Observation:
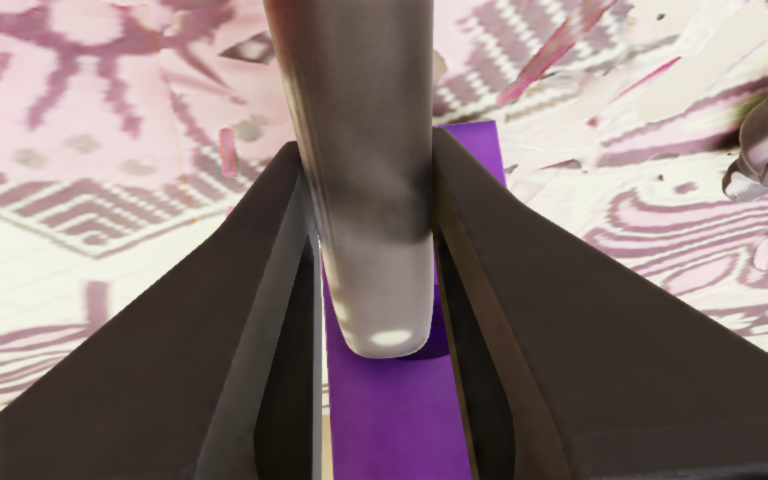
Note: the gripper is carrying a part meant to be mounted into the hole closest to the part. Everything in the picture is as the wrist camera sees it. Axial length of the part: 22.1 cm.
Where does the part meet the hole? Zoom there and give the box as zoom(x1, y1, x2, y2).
zoom(270, 170, 580, 480)
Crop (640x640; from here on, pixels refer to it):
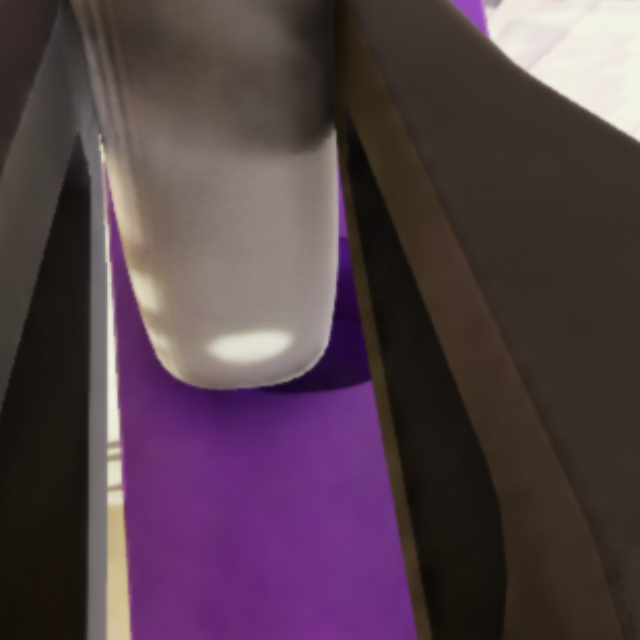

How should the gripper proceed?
Move the part 6.9 mm right and 1.5 mm away from the camera. Then slide it straight in.
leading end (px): [240, 320]
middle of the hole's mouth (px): [306, 312]
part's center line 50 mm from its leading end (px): [214, 89]
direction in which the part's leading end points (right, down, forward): [0.04, 0.45, 0.89]
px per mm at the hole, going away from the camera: 8.9
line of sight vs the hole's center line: 20.1 degrees
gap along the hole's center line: 3.2 mm
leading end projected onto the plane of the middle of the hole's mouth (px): [242, 331]
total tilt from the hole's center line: 0.9 degrees
